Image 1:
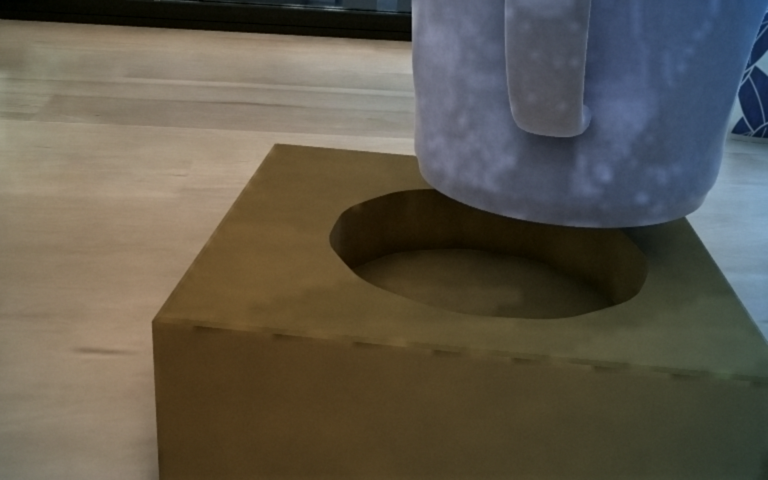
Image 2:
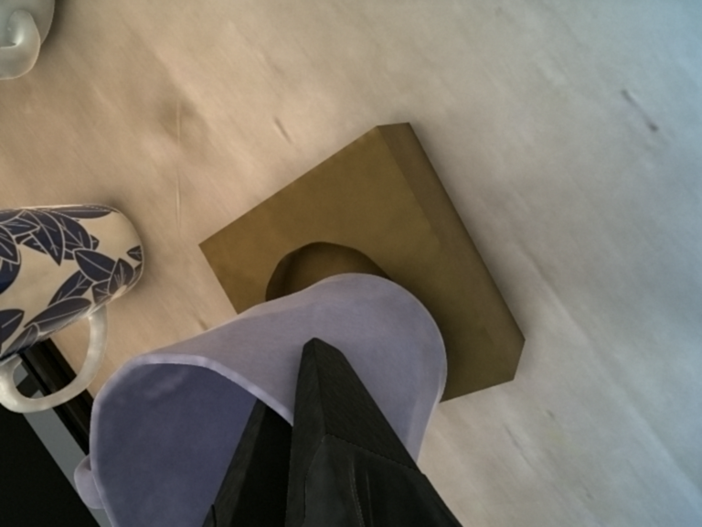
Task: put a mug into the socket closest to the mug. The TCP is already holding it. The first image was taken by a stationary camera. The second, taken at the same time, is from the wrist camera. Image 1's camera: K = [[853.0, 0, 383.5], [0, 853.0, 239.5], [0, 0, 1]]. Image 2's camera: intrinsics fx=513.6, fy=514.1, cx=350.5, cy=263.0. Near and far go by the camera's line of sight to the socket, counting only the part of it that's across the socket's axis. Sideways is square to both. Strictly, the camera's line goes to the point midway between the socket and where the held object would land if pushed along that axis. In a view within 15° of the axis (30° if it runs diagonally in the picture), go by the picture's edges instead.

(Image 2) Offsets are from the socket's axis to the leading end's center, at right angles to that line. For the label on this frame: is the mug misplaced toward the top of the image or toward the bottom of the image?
Bottom
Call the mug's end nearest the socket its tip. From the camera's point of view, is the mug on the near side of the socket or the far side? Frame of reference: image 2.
The near side.
